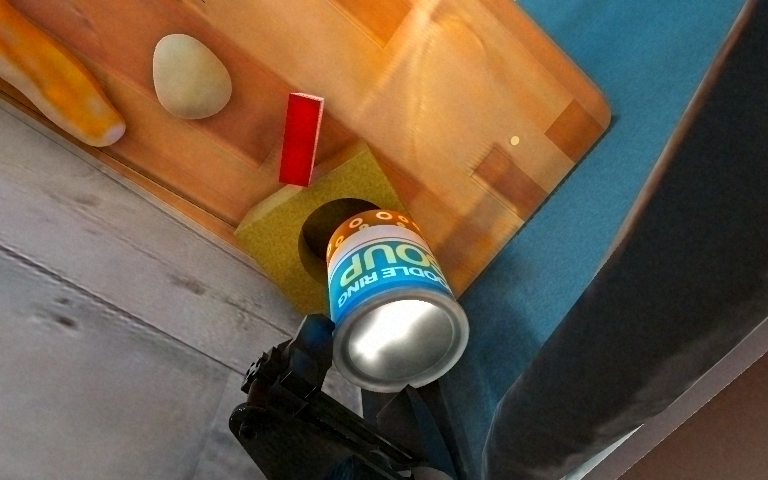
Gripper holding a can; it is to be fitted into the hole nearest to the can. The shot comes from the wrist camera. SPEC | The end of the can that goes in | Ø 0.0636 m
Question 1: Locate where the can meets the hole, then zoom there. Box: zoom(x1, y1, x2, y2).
zoom(190, 130, 460, 400)
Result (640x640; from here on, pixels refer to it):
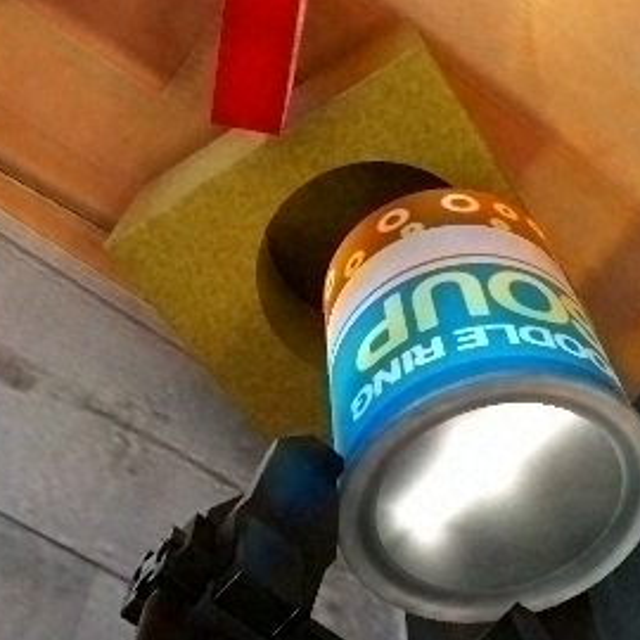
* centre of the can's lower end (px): [442, 294]
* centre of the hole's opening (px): [377, 276]
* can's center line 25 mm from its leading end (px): [457, 347]
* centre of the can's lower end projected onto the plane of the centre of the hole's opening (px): [439, 283]
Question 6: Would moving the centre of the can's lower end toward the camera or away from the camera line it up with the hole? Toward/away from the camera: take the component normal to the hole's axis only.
toward
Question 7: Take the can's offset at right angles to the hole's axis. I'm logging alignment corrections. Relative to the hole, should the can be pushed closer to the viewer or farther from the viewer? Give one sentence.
It should be pushed closer to the viewer.
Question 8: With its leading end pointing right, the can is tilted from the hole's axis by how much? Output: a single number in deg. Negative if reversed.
-1
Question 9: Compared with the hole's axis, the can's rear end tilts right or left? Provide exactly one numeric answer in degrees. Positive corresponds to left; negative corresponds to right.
-1
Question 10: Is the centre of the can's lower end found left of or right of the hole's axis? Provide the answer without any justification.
right
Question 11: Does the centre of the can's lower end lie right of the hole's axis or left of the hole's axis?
right
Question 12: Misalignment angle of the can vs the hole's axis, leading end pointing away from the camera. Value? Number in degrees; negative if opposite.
-9
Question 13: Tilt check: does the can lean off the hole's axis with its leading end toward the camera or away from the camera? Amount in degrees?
9 degrees toward
